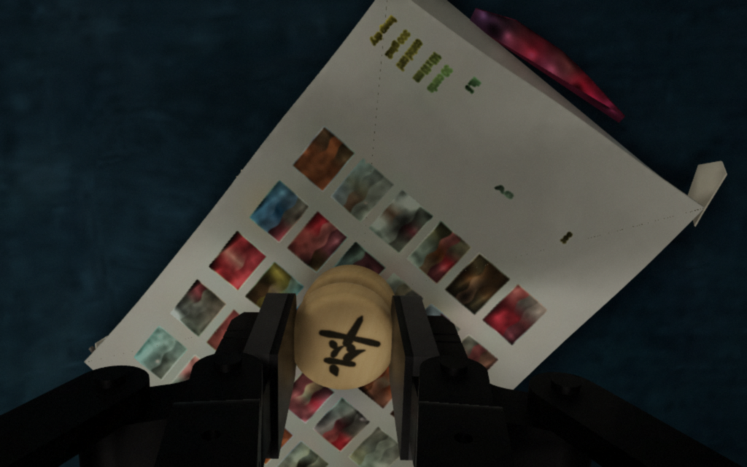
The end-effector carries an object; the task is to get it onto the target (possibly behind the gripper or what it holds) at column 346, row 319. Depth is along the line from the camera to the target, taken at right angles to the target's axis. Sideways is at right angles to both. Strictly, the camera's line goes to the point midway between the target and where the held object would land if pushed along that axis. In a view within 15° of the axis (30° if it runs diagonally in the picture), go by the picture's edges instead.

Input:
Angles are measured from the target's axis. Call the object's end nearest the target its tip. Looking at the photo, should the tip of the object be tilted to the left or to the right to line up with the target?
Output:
To the right.
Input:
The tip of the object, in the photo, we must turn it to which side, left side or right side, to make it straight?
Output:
right
